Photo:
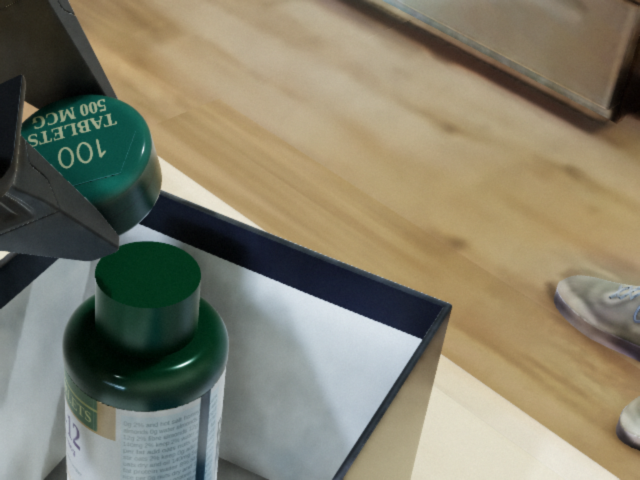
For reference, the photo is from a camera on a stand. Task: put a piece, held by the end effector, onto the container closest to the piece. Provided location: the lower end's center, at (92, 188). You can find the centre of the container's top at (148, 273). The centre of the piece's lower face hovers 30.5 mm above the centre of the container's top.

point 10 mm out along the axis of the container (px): (149, 246)
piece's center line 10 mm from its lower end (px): (83, 165)
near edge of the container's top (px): (148, 308)
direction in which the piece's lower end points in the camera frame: [0.09, 0.57, 0.82]
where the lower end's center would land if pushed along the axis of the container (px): (92, 272)
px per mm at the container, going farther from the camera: 2.2
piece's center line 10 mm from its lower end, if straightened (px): (92, 158)

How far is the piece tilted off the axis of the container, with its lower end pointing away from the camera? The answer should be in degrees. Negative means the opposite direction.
16
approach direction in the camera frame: [-0.11, 0.79, 0.61]

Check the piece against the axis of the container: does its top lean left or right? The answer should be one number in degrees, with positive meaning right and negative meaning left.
-13
